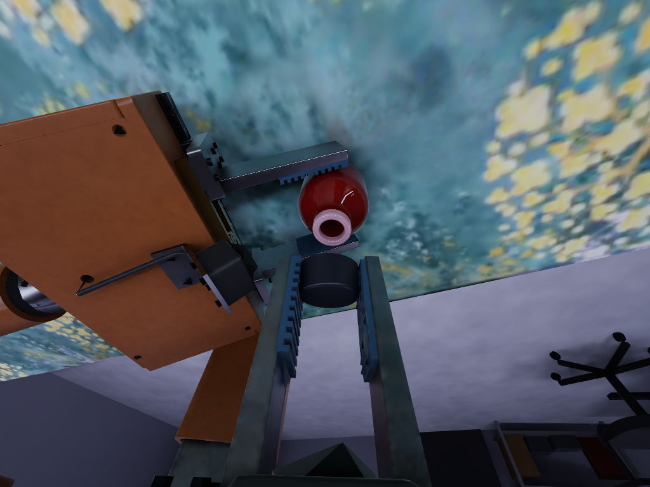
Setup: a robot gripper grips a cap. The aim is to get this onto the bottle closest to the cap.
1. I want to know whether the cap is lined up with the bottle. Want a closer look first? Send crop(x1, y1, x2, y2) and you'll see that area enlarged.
crop(250, 150, 420, 320)
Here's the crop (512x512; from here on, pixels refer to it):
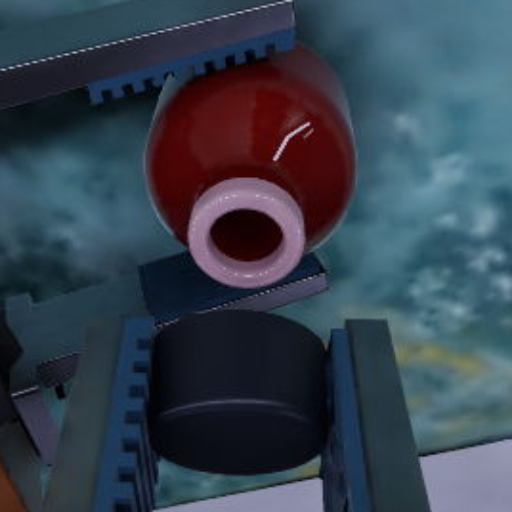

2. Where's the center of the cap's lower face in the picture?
(238, 355)

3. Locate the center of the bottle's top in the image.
(245, 244)

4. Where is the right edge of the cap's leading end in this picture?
(326, 358)

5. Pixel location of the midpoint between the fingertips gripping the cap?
(237, 373)

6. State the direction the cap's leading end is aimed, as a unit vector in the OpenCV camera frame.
[0.03, -0.82, 0.57]

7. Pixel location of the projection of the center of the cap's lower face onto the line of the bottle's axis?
(237, 370)

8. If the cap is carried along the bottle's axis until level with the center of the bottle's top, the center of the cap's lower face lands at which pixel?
(245, 230)

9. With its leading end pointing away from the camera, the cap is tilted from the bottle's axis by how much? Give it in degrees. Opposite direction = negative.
-17

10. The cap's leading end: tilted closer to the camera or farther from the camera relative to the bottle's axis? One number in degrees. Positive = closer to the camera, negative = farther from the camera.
17

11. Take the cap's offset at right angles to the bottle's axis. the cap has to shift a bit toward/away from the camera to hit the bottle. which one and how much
away, 3.1 mm

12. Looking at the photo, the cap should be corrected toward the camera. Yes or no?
No
